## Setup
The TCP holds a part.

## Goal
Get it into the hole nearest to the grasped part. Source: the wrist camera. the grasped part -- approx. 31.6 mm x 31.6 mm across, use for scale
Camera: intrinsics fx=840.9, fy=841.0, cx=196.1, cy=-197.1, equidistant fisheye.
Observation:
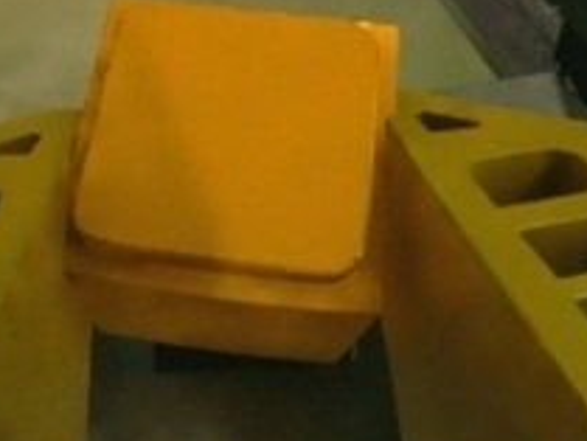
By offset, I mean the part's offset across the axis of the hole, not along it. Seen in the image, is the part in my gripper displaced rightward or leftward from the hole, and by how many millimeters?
Rightward, 1.1 mm
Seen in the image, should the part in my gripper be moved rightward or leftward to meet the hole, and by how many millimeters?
Leftward, 1.1 mm
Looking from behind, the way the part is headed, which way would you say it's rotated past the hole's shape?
Clockwise.
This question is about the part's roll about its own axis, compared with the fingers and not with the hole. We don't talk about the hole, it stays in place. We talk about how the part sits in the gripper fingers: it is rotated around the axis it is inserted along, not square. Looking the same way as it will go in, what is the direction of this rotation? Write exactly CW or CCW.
CW
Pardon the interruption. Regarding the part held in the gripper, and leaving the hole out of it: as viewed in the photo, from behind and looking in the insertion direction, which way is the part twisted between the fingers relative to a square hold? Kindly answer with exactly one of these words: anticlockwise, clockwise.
clockwise
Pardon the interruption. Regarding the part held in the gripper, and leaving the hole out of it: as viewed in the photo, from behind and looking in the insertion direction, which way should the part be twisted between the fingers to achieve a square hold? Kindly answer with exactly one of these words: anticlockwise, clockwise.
anticlockwise
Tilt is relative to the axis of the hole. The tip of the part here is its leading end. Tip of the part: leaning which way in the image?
Left
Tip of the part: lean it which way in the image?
Right
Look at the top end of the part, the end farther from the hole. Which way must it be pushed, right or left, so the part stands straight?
Left
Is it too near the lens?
No
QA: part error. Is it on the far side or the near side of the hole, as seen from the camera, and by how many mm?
Far side, 1.3 mm
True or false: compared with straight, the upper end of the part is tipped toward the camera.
True
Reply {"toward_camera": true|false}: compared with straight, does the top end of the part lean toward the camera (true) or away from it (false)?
{"toward_camera": true}
